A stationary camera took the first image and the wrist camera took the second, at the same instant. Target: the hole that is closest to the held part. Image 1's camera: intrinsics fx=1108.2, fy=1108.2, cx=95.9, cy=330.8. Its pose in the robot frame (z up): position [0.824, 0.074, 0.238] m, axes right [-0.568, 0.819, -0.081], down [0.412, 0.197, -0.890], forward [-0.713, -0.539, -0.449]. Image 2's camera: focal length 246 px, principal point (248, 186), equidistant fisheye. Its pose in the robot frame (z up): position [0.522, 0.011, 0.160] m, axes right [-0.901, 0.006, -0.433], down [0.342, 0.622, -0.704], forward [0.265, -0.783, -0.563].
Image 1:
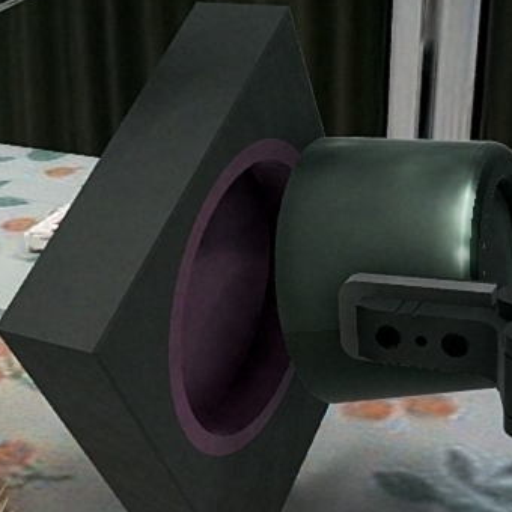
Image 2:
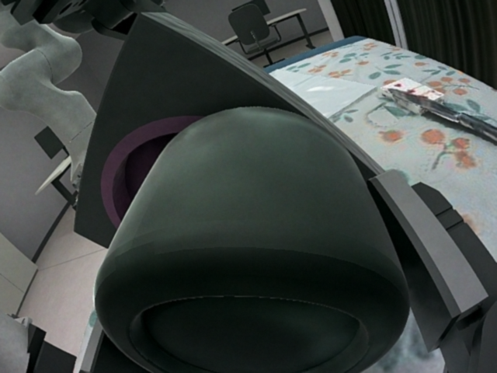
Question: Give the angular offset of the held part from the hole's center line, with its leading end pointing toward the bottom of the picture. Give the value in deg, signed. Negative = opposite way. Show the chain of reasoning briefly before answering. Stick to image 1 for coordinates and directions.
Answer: Leading end at (335, 270)
50 mm back along its center line: (511, 264)
If it were straight, that would be at (509, 302)
The difference has a component of 36.8 px toward the top of the picture
At about 3.77 px/mm, that's 36.8 / 3.77 = 9.8 mm
Its tail end leans asin(9.8 / 50) = 11° that way, so its leading end points toward the bottom of the picture
=> 11
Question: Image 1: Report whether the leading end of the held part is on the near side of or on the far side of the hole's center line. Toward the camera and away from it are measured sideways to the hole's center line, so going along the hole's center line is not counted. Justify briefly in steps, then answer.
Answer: Image 1: leading end at (335, 270), hole at (252, 300)
Image 2: leading end at (254, 221), hole at (200, 217)
Let g be the gap along the axis, d the offset away from image 1's camera, and s the offset downward in image 1
s ≈ -12.6 mm
In image 1 it looks 21.6 mm out along the axis: 0.91 g + 0.42 d + 0.01 s = 21.6
In image 2 it looks 18.6 mm across the axis (right is positive): 0.97 d + 0.24 s = 18.6
Solving: g = 13.6 mm, d = 22.3 mm
=> far side
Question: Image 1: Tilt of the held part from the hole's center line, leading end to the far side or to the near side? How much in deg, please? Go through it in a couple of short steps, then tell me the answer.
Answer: If it were straight, the held part would be seen about 69° from end-on
It's seen about 66° from end-on
Its tail end leans 69 - 66 = 3° to the near side, so its leading end points to the far side
=> far side, 3 deg
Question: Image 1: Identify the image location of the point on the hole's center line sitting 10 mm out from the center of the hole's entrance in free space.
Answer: (285, 306)
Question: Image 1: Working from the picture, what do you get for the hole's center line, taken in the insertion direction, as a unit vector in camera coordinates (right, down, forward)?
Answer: [-0.82, -0.20, 0.54]
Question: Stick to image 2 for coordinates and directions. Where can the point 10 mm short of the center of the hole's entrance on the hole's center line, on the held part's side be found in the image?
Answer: (196, 235)
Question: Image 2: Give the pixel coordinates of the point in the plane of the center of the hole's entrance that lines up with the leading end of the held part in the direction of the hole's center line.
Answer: (254, 196)
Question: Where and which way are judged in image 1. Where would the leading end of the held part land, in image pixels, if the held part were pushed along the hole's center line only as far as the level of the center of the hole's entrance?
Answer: (292, 263)
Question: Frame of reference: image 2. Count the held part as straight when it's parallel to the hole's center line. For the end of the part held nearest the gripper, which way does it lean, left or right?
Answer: left
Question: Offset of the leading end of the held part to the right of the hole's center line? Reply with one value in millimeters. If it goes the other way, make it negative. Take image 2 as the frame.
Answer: 20.9
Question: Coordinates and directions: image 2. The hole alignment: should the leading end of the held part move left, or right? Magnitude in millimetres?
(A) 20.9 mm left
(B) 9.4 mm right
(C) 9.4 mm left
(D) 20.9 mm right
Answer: A
